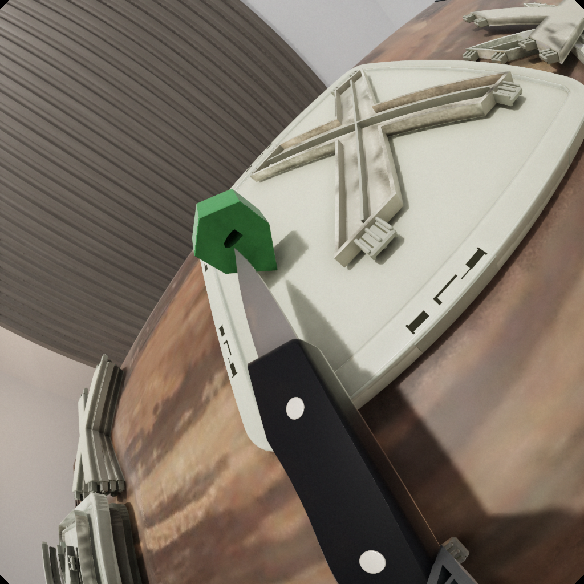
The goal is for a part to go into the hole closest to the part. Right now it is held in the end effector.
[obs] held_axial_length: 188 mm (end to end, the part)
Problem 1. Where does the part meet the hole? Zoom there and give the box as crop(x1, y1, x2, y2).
crop(180, 190, 280, 290)
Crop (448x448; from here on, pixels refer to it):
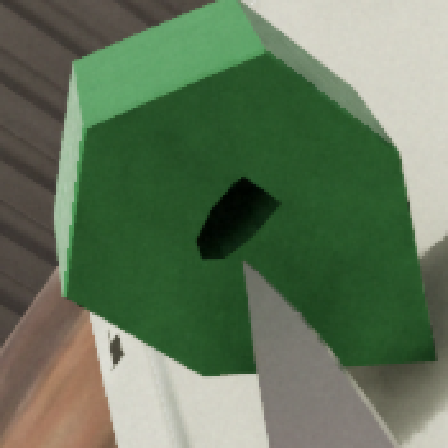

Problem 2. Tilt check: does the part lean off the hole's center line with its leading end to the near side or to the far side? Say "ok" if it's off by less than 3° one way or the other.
ok

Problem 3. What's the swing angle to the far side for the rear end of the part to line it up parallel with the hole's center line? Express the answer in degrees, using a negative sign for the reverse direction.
0

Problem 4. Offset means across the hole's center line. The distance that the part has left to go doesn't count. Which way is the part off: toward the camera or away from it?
Away from the camera, 3.1 mm.

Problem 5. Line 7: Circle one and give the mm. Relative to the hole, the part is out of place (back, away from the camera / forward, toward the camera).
Back, away from the camera, 3.1 mm

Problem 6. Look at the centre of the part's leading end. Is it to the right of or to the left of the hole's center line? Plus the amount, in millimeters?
0.0 mm

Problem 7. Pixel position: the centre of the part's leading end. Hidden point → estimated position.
(246, 263)

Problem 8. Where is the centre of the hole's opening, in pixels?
(231, 224)

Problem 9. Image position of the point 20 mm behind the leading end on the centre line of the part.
(284, 361)

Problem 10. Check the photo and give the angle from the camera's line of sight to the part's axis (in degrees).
30

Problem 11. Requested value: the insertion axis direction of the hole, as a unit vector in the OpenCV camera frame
[-0.35, -0.59, 0.73]

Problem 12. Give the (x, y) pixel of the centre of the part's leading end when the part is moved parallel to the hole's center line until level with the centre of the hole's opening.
(240, 246)

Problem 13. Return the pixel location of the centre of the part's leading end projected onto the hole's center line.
(237, 240)
